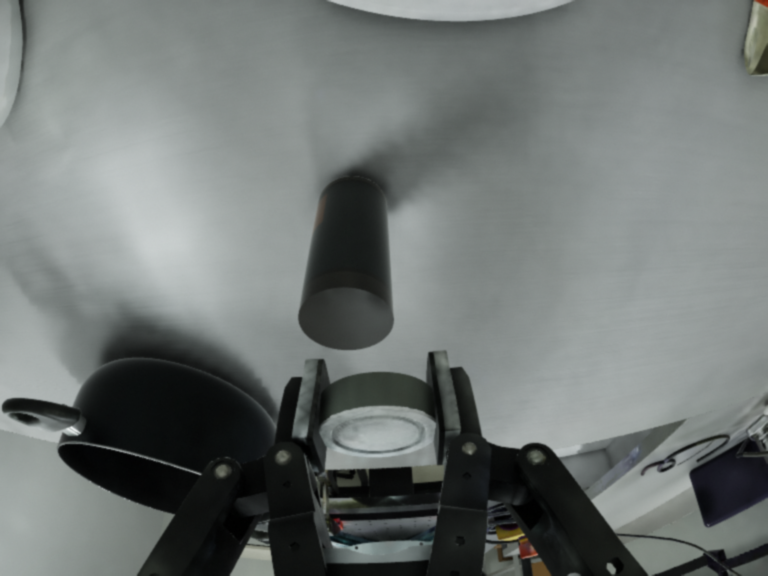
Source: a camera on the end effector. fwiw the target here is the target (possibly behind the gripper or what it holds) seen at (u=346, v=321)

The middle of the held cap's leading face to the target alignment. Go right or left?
left
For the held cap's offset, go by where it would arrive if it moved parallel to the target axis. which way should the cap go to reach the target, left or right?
left
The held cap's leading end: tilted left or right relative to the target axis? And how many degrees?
1° left
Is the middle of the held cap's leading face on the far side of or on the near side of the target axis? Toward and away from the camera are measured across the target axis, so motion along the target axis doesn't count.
near side
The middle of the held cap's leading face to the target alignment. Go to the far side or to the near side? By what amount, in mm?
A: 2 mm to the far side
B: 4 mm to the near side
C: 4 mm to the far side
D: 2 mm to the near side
C
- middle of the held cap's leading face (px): (377, 402)
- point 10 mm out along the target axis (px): (345, 340)
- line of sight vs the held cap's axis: 62°
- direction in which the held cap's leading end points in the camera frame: [-0.05, -0.71, 0.70]
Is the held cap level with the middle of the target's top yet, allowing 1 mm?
no
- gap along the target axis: 40 mm
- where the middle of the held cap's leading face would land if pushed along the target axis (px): (375, 316)
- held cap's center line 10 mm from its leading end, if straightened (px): (377, 428)
